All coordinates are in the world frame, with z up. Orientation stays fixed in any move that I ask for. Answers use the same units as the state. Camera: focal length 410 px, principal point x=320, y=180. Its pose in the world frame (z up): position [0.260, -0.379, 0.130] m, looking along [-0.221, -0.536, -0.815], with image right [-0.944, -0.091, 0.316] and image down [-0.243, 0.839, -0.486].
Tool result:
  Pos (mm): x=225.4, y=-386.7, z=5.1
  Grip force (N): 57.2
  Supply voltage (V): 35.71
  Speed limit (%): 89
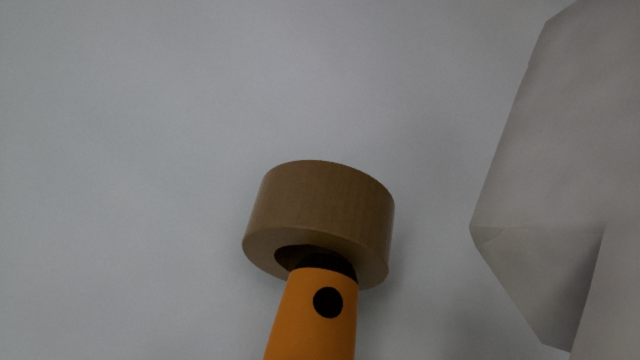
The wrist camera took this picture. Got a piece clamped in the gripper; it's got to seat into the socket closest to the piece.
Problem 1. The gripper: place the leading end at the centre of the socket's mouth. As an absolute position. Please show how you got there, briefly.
Now at x=225.4, y=-386.7, z=5.1
Move by x=2.8, y=-1.7, z=-6.8
x: 225.4 + 2.8 = 228.2
y: -386.7 - 1.7 = -388.4
z: 5.1 - 6.8 = -1.7
=> x=228.2, y=-388.4, z=-1.7
